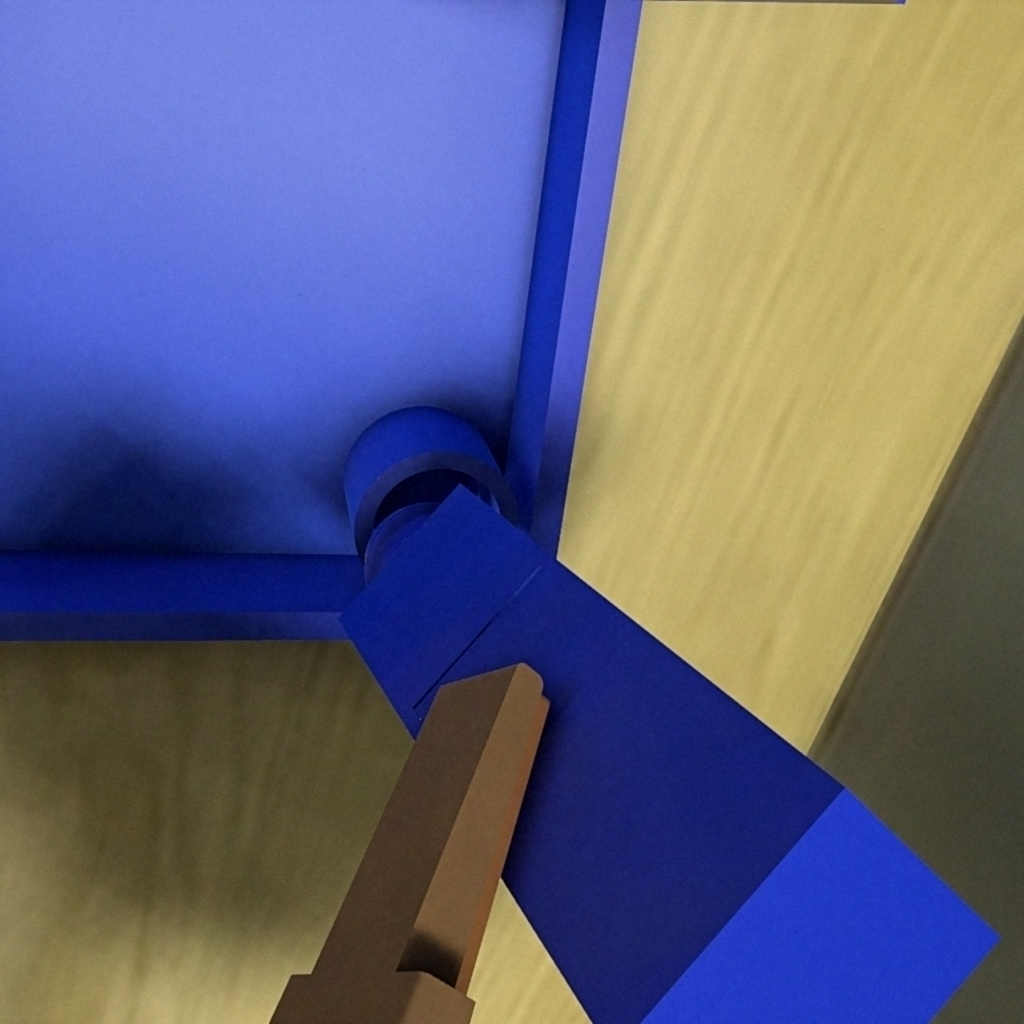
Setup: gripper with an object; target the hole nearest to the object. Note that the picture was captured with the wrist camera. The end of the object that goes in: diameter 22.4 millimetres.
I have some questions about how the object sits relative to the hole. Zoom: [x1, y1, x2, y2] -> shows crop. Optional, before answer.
[160, 230, 720, 790]
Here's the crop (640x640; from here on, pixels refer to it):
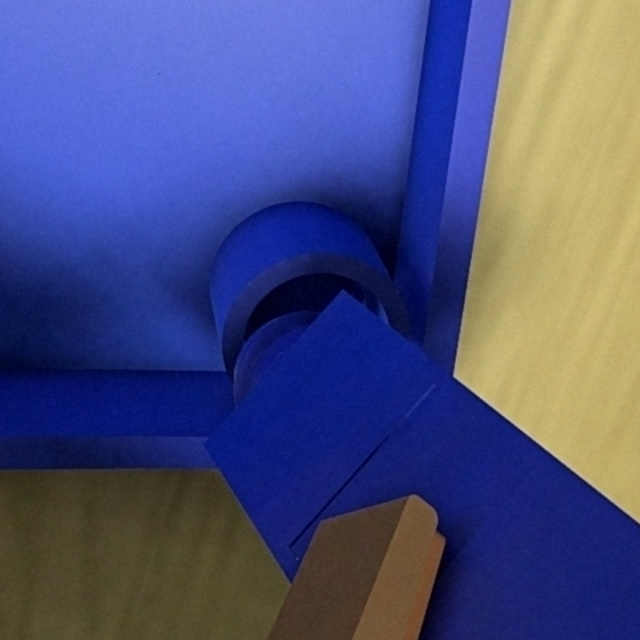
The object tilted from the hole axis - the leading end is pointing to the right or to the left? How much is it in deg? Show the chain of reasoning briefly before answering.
Leading end at [293, 371]
50 mm back along its center line: [407, 494]
If it were straight, that would be at [346, 544]
The difference has a component of 73.8 px to the right
At about 7.77 px/mm, that's 73.8 / 7.77 = 9.5 mm
Its rear end leans asin(9.5 / 50) = 11° that way, so its leading end points to the left
So: Left, 11°
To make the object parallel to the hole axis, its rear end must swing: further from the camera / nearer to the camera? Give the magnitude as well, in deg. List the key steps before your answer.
Leading end at [293, 371]
50 mm back along its center line: [407, 494]
If it were straight, that would be at [346, 544]
The difference has a component of 23.1 px nearer to the camera
At about 6.39 px/mm, that's 23.1 / 6.39 = 3.6 mm
Its rear end leans asin(3.6 / 50) = 4° that way, so its leading end points further from the camera
So: Further, 4°
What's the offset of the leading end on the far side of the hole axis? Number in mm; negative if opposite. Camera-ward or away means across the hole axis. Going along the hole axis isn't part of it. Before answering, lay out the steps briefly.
Leading end at [293, 371], hole at [317, 341]
Gap along the axis ≈ 4.0 mm
Pushed straight in, it lands at [290, 360]
Its miss has a component of 10.2 px further from the camera
Scale that way ≈ 5.35 px/mm
Offset = 10.2 / 5.35 = 1.9 mm
So: 1.9
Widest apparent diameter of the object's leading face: 125 px
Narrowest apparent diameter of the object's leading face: 111 px
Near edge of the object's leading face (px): [274, 316]
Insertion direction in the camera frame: [-0.21, -0.41, 0.89]
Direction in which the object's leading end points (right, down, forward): [-0.37, -0.28, 0.89]
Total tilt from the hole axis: 12°
